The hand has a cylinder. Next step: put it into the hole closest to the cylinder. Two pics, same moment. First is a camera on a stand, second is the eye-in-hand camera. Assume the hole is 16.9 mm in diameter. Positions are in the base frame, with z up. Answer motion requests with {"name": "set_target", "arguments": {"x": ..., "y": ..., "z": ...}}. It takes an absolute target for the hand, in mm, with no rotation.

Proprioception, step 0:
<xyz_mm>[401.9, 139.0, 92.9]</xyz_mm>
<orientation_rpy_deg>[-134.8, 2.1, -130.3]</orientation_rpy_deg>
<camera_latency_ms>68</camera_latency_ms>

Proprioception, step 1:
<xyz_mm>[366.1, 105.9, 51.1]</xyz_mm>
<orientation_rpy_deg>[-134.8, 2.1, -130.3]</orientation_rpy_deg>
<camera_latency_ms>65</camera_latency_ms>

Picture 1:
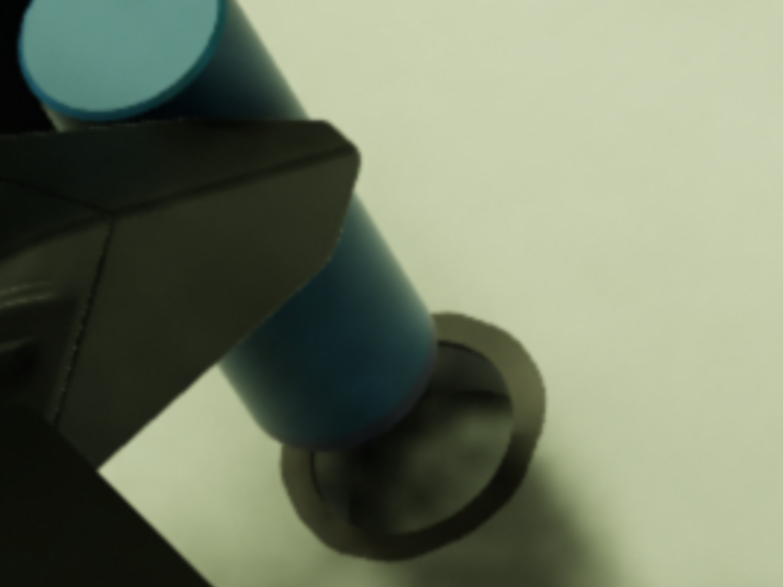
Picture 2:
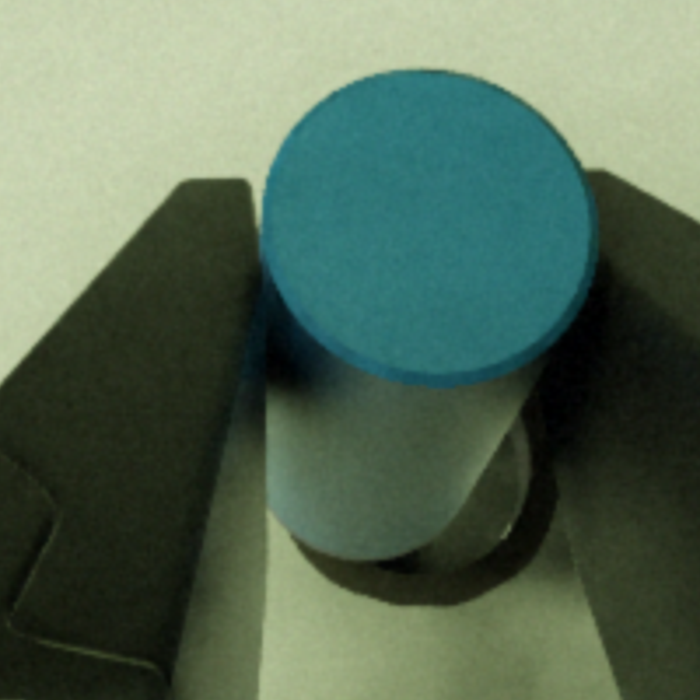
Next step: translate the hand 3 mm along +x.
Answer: {"name": "set_target", "arguments": {"x": 369.1, "y": 105.9, "z": 51.1}}
